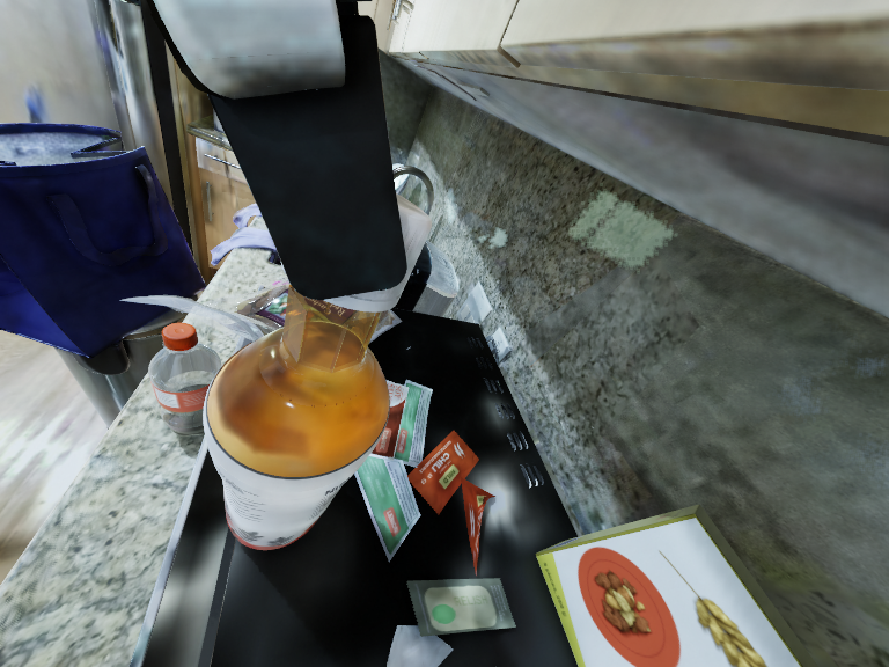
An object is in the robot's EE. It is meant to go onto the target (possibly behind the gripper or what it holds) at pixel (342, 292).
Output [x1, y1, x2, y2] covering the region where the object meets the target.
[230, 170, 430, 370]
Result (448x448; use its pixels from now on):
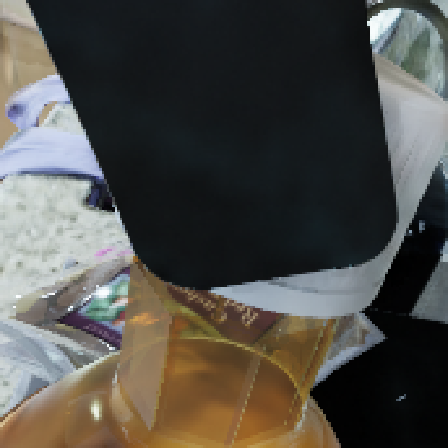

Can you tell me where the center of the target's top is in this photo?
[251, 273]

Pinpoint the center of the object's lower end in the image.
[259, 243]

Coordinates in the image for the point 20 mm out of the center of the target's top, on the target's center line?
[292, 128]

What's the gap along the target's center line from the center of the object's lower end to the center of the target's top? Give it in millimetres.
4 mm

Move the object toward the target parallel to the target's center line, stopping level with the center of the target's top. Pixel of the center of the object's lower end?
[251, 270]

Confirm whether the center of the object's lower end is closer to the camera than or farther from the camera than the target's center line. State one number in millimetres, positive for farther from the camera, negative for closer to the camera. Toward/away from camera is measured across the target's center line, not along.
+1

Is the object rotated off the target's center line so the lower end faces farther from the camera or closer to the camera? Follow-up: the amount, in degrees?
closer, 10 degrees

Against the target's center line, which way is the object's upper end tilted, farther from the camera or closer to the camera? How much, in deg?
farther, 10 degrees
